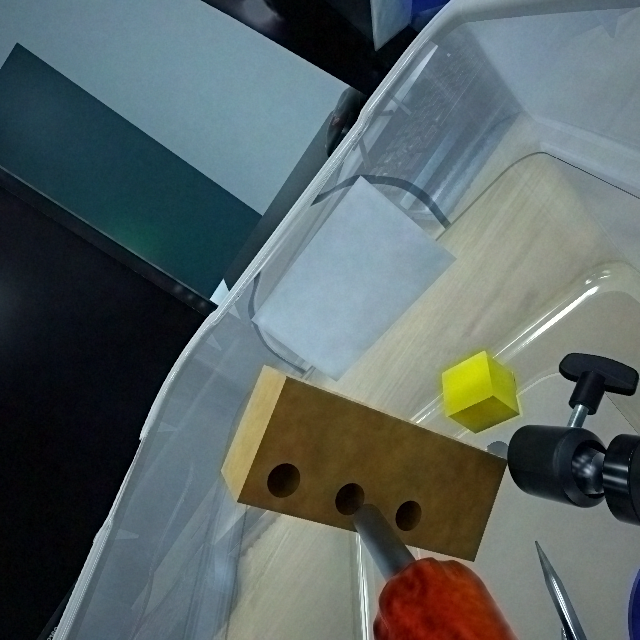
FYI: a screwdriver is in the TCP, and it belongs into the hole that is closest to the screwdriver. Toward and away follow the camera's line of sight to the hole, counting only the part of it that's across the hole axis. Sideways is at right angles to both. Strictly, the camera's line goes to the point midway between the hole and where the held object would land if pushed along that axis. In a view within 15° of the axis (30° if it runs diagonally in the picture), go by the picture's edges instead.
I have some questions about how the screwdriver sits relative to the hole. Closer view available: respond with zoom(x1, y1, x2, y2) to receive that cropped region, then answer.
zoom(310, 450, 470, 610)
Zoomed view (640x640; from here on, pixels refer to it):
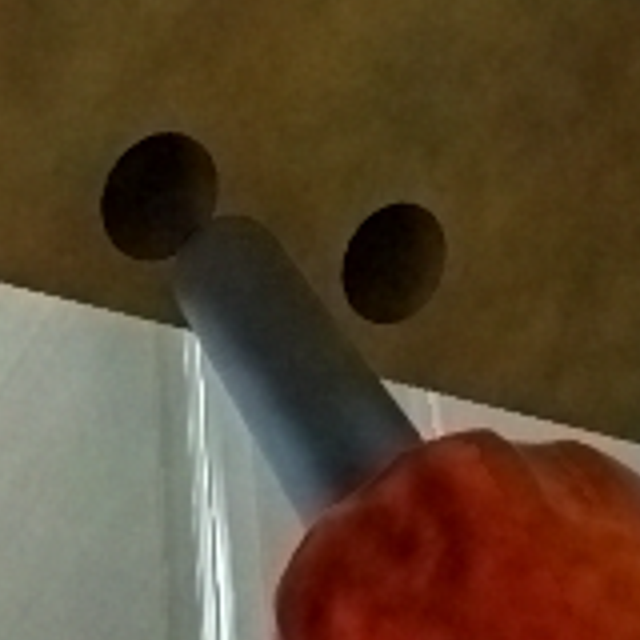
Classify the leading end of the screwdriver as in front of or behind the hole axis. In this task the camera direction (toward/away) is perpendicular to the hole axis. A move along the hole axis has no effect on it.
in front
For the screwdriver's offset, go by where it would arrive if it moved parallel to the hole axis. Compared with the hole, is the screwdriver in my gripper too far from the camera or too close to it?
It's too close to the camera.
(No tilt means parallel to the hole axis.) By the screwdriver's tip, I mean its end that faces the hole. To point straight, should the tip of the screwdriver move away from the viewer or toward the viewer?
toward
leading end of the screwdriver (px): [225, 269]
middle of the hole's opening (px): [160, 197]
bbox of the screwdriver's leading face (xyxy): [169, 211, 281, 327]
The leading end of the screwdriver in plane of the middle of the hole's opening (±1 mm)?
no
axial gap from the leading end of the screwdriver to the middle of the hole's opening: 17.0 mm
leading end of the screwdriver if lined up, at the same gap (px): [244, 276]
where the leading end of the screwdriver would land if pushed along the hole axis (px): [143, 190]
